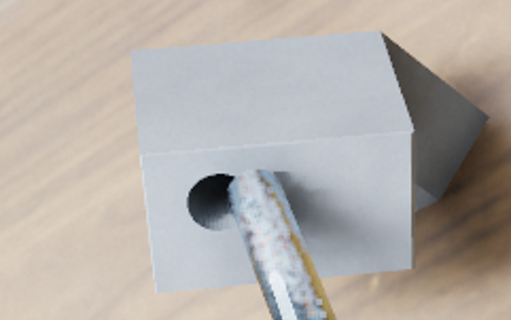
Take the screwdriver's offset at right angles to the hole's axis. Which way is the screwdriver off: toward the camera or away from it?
Toward the camera, 2.0 mm.

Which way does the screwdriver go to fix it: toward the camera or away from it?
Away from the camera, 2.0 mm.

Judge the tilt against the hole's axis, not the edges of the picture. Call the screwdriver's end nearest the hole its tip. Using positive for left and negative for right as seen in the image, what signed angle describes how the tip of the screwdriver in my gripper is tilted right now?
7°

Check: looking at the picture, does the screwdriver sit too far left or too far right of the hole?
Too far right

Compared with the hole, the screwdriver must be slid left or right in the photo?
Left

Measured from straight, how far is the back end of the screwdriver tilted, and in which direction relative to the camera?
9°, away from the camera

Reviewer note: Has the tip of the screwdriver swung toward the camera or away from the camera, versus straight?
The tip has swung 9° toward the camera.
